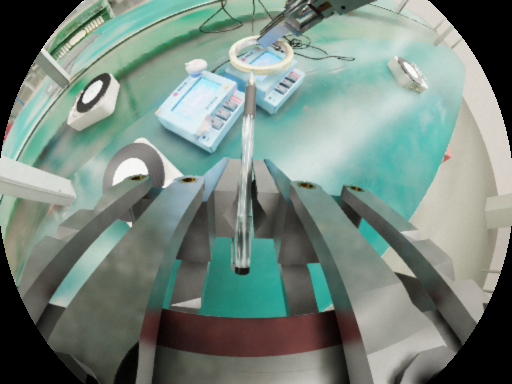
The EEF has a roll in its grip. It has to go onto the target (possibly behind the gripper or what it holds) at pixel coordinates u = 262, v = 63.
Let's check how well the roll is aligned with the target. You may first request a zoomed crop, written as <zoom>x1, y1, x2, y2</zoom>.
<zoom>190, 0, 350, 160</zoom>
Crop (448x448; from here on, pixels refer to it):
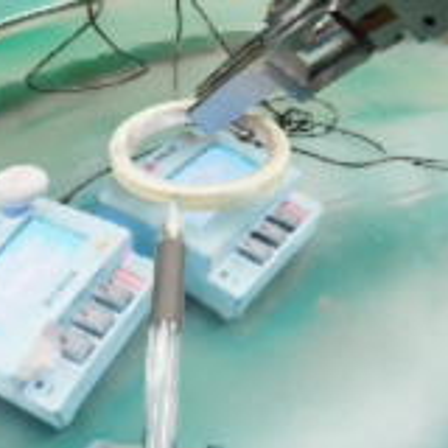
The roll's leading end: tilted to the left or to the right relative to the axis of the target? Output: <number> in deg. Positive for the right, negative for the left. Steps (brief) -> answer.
Leading end at [199, 157]
10 mm back along its center line: [198, 143]
If it were straight, that would be at [201, 143]
The difference has a component of 2.2 px to the left
At about 1.9 px/mm, that's 2.2 / 1.9 = 1.2 mm
Its top leans asin(1.2 / 10) = 7° that way, so its leading end points to the right
Final answer: 7
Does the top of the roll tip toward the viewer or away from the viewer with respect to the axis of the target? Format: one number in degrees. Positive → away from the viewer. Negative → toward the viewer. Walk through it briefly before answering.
If it were straight, the roll would be seen about 53° from end-on
It's seen about 52° from end-on
Its top leans 53 - 52 = 1° toward the viewer, so its leading end points away from the viewer
Final answer: -1
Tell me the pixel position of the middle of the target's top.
[203, 178]
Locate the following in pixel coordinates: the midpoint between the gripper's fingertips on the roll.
[207, 108]
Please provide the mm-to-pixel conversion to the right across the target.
1.8
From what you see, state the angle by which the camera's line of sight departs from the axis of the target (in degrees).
50 deg
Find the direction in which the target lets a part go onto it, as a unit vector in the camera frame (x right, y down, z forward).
[-0.08, 0.15, 0.99]
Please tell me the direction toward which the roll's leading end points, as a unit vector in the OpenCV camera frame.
[0.04, 0.15, 0.99]
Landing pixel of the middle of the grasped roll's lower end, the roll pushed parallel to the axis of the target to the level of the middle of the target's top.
[196, 175]
